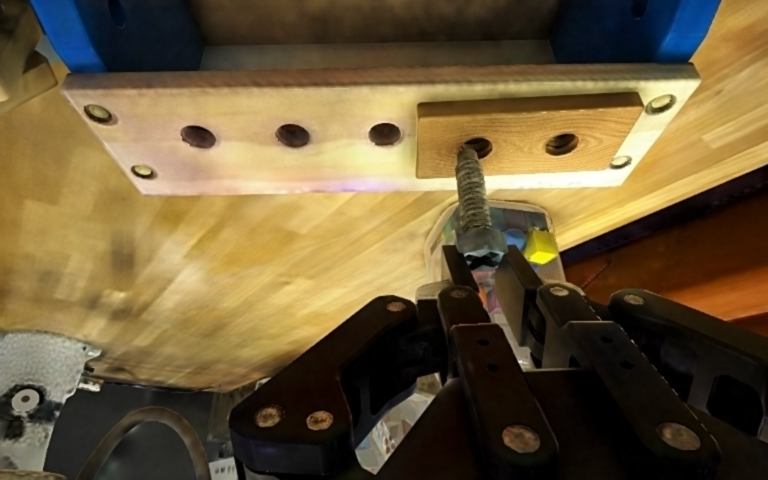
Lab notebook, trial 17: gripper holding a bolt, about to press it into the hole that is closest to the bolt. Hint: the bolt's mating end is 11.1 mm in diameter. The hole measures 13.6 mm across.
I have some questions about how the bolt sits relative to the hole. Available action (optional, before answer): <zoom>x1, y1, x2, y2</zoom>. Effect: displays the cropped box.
<zoom>400, 120, 520, 240</zoom>
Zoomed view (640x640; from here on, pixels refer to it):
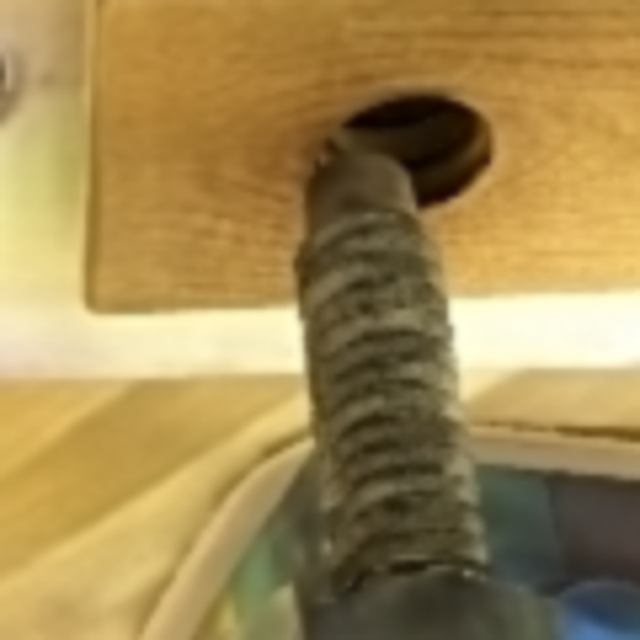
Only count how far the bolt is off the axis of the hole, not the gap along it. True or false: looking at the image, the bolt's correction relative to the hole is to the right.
True
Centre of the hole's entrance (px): (405, 157)
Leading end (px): (355, 182)
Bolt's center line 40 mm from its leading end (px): (414, 617)
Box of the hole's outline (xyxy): [320, 98, 491, 212]
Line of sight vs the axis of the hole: 51°
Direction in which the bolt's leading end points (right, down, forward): [-0.01, -0.87, 0.49]
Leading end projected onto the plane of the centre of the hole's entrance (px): (352, 164)
